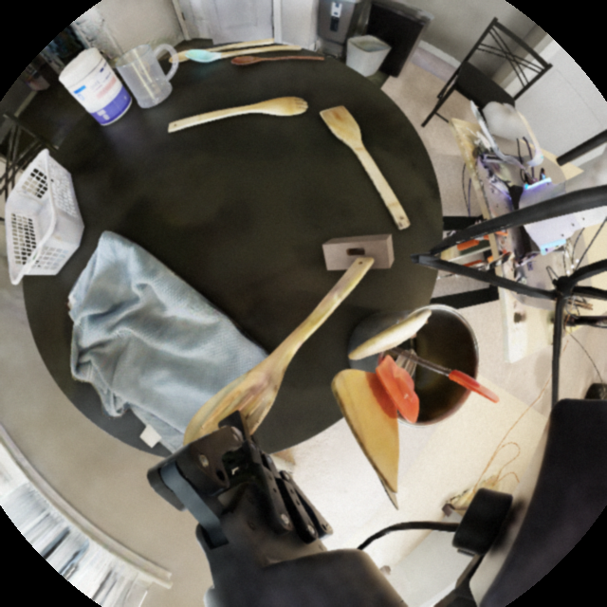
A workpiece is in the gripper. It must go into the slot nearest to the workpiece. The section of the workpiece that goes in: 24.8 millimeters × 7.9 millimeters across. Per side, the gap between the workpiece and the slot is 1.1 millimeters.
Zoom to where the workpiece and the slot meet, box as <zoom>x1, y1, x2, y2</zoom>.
<zoom>330, 220, 430, 320</zoom>
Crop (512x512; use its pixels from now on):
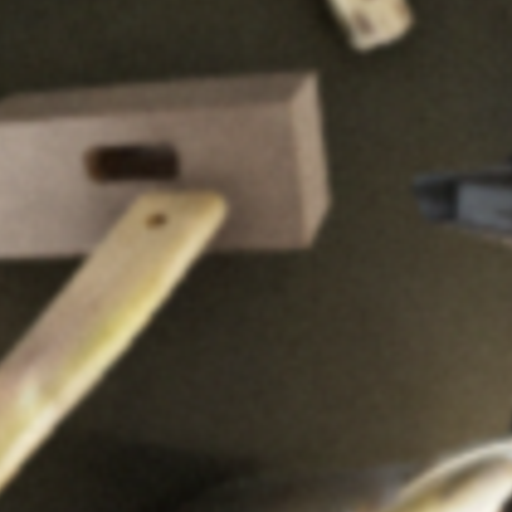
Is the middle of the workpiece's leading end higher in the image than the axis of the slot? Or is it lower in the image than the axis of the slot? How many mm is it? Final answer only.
6 mm lower
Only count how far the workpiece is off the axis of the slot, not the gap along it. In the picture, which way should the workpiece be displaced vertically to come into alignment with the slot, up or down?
Up
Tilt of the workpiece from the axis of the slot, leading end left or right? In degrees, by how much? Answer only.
8° right
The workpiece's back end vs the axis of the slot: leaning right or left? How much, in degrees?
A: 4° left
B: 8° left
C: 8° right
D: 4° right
B
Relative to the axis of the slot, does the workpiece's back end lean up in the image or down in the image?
Down
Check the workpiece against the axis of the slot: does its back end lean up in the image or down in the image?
Down
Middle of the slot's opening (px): (131, 163)
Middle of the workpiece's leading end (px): (187, 201)
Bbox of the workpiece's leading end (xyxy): [147, 189, 227, 213]
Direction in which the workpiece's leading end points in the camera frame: [0.57, -0.58, 0.58]
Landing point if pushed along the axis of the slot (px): (191, 197)
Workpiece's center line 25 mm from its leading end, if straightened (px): (160, 232)
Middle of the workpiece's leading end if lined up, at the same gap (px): (126, 167)
